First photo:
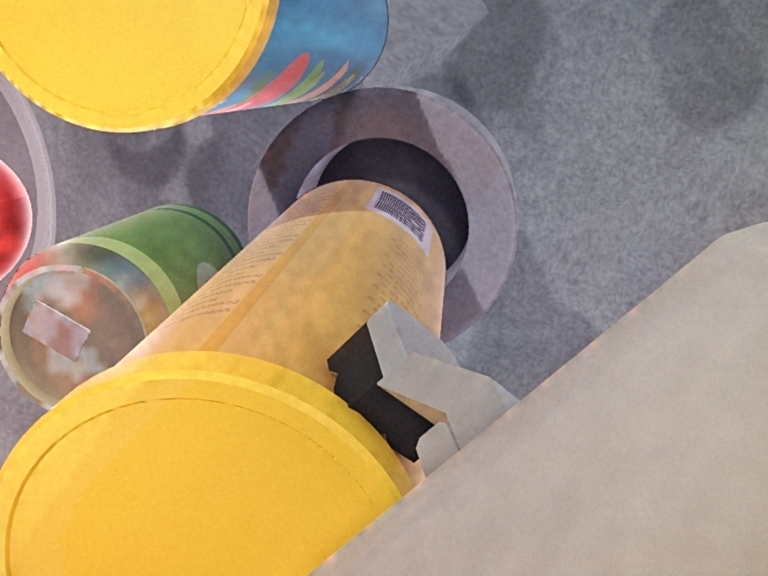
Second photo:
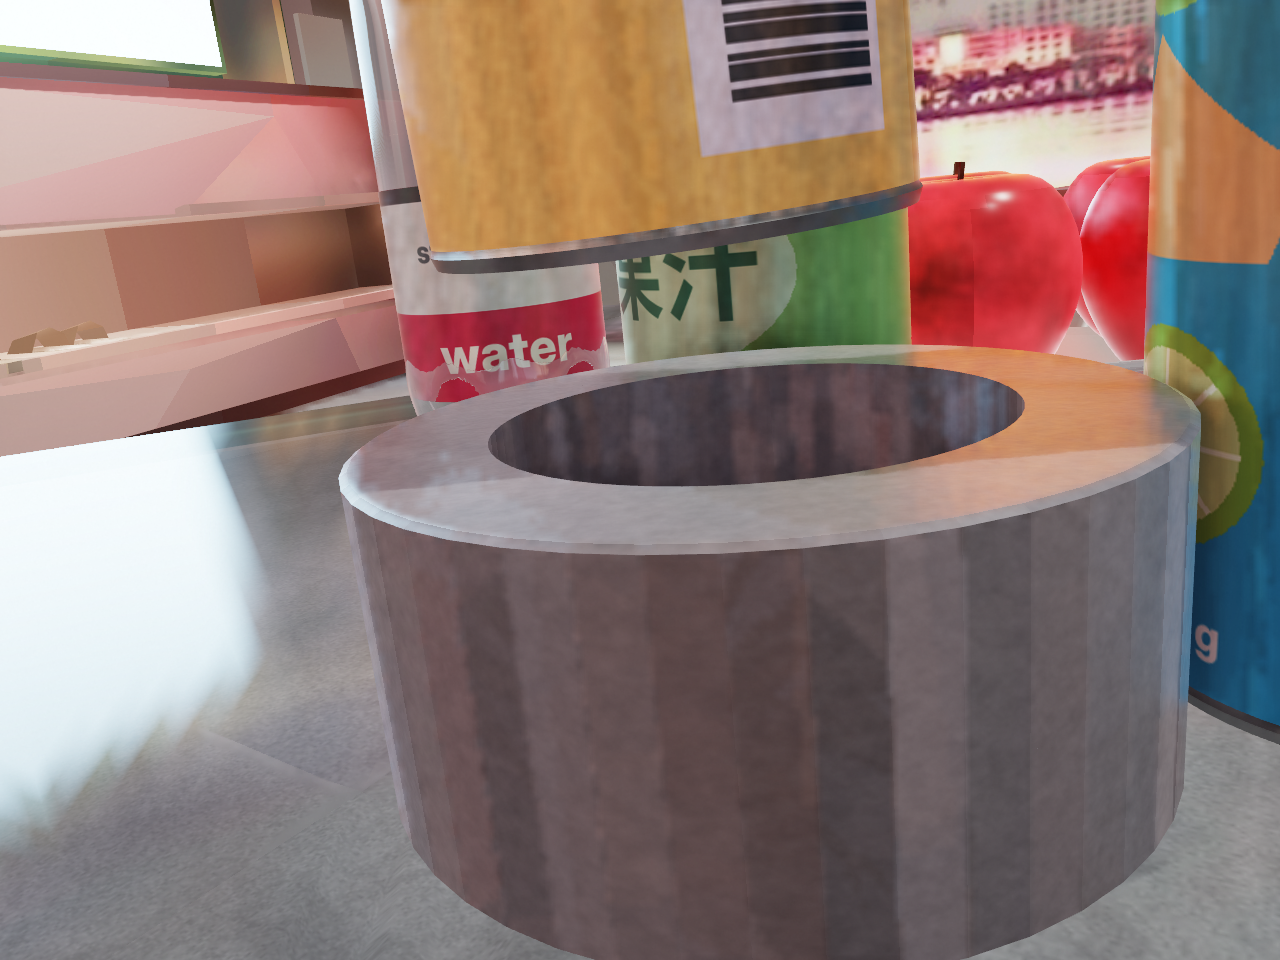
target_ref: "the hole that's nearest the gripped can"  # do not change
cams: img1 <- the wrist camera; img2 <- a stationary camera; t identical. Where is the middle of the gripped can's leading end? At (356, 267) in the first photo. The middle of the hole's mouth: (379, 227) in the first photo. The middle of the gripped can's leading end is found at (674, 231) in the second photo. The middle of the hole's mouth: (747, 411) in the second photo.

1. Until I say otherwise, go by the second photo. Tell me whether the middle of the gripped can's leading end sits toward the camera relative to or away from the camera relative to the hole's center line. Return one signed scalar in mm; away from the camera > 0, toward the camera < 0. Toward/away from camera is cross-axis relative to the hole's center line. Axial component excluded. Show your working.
The second photo: leading end at (674, 231), hole at (747, 411)
The first photo: leading end at (356, 267), hole at (379, 227)
Let g be the gap along the axis, d the offset away from the second photo's camera, and s the offset to the right in the second photo
s ≈ -8.3 mm
In the second photo it looks 26.0 mm out along the axis: 0.98 g + 0.21 d + 0.01 s = 26.0
In the first photo it looks 17.2 mm out along the axis: 0.22 g + 0.85 d - 0.48 s = 17.2
Solving: g = 24.7 mm, d = 9.2 mm
Final answer: +9.2

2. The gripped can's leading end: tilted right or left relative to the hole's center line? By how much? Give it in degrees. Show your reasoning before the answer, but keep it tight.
Leading end at (674, 231)
20 mm back along its center line: (654, 82)
If it were straight, that would be at (661, 81)
The difference has a component of 6.5 px left
At about 7.37 px/mm, that's 6.5 / 7.37 = 0.9 mm
Its tail end leans asin(0.9 / 20) = 3° that way, so its leading end points right
Final answer: 3° right

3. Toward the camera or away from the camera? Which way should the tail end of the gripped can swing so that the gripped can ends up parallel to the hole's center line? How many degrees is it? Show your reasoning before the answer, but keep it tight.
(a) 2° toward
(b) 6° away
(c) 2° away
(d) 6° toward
If it were straight, the gripped can would be seen about 88° from end-on
It's seen about 86° from end-on
Its tail end leans 88 - 86 = 2° toward the camera, so its leading end points away from the camera
Final answer: c

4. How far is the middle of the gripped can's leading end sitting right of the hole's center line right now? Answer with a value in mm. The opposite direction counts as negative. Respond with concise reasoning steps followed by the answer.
Leading end at (674, 231), hole at (747, 411)
Gap along the axis ≈ 24.7 mm
Pushed straight in, it lands at (688, 403)
Its miss has a component of 58.2 px left
Scale that way ≈ 7.02 px/mm
Offset = 58.2 / 7.02 = 8.3 mm
Final answer: -8.3
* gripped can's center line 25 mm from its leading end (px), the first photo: (348, 284)
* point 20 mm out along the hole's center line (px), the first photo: (372, 236)
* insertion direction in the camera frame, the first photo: [0.14, -0.24, 0.96]
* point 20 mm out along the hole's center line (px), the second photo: (737, 264)
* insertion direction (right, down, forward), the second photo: [0.10, 0.96, 0.27]
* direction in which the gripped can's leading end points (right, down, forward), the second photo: [0.14, 0.95, 0.29]
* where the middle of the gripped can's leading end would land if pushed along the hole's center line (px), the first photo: (366, 254)

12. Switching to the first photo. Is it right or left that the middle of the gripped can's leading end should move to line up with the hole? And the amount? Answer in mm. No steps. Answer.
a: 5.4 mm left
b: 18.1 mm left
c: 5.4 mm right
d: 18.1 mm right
c

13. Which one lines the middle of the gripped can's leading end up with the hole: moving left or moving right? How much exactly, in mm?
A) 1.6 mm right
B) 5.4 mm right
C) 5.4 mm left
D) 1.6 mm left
B

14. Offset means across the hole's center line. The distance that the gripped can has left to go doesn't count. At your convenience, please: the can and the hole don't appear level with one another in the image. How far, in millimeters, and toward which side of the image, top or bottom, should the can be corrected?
Toward the top, 11.1 mm

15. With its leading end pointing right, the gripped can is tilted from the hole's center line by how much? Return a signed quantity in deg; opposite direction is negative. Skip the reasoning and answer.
-3

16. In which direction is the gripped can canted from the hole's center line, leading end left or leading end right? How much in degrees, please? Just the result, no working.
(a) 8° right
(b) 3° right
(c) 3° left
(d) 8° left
c
